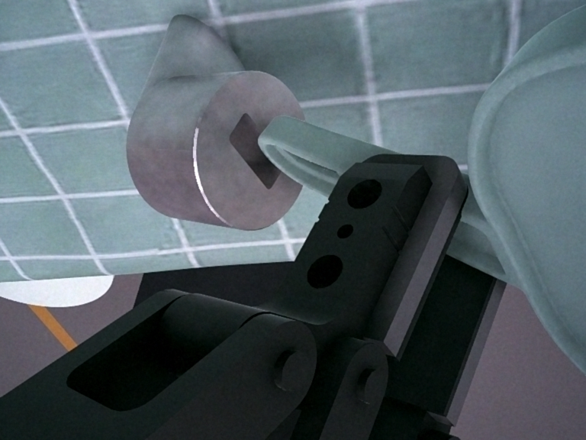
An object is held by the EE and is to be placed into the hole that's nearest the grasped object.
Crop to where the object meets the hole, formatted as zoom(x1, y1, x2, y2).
zoom(220, 60, 400, 240)
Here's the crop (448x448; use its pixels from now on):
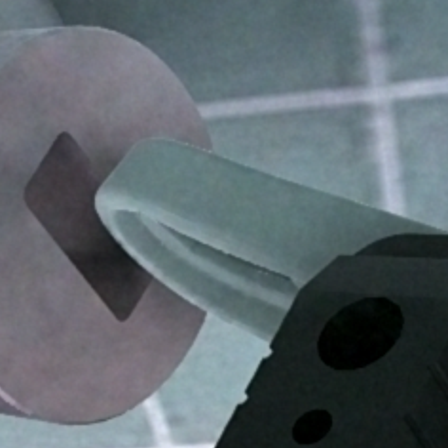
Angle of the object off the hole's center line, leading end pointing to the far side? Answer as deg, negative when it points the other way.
9
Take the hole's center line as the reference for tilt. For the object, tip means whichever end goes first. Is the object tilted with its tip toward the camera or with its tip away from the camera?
It's tilted 9° with its tip away from the camera.
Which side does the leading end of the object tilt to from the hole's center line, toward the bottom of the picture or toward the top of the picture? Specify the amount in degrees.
up, 12 deg
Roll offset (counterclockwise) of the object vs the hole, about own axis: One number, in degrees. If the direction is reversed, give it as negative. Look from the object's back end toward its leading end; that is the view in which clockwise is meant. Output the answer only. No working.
1
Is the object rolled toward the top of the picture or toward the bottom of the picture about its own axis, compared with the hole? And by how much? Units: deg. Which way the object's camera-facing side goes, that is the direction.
down, 1 deg
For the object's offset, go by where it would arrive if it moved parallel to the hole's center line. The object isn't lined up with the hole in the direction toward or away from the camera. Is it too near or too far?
Too far
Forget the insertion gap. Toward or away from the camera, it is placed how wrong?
Too far away from the camera
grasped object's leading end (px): (128, 203)
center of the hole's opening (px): (94, 229)
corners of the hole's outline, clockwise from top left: (65, 126), (164, 260), (122, 326), (17, 194)
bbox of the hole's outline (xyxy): [17, 126, 164, 326]
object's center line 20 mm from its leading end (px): (241, 247)
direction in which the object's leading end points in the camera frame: [-0.59, -0.31, 0.74]
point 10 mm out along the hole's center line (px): (159, 232)
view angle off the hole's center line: 44 deg
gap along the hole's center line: 3.3 mm
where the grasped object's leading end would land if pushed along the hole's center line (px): (108, 202)
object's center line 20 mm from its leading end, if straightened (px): (267, 208)
